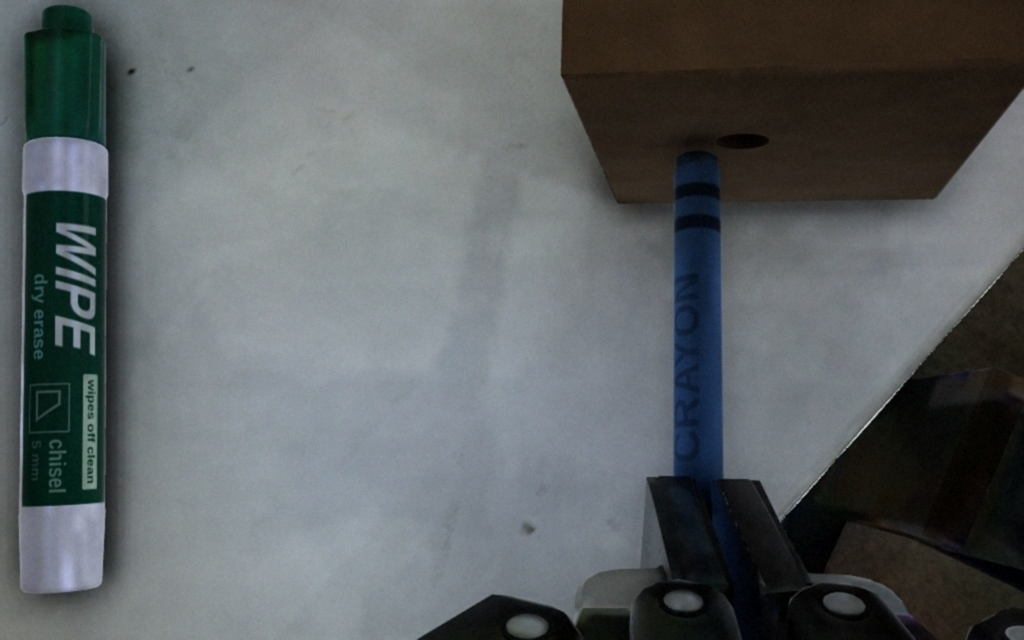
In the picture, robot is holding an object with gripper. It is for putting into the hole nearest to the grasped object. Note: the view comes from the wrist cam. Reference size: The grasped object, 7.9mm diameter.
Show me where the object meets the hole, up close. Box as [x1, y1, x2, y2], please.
[590, 80, 830, 320]
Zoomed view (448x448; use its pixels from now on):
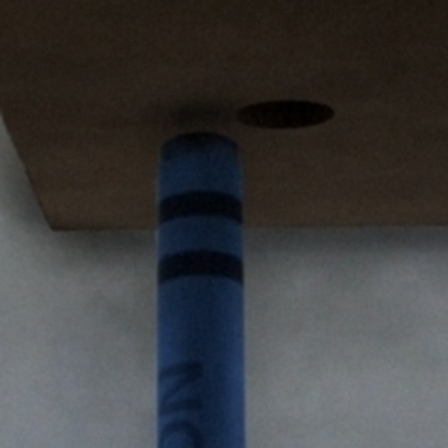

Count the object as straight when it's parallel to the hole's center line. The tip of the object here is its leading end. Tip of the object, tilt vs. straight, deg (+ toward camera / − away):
-10°

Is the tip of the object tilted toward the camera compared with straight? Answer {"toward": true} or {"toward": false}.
{"toward": false}

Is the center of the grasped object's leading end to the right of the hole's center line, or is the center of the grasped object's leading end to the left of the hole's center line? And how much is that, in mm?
7.7 mm left

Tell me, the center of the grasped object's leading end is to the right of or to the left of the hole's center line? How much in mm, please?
7.7 mm left

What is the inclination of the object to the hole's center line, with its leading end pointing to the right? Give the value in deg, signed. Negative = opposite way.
-1

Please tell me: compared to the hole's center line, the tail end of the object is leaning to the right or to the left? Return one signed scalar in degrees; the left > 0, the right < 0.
-1

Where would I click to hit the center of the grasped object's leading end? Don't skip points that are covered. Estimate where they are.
(199, 146)

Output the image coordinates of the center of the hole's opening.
(283, 114)

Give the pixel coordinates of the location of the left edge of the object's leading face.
(158, 147)

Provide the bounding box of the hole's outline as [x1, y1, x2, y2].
[233, 100, 334, 128]

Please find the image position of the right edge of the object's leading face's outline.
(240, 145)

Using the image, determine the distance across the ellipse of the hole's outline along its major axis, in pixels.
101

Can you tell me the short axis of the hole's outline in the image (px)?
28

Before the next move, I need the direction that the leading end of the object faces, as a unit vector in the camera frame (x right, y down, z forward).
[0.04, -0.96, 0.29]

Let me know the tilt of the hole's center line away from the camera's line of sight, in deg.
74

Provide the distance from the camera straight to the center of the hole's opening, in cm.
19.3 cm

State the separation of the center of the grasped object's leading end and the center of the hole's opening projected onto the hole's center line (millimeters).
2.8
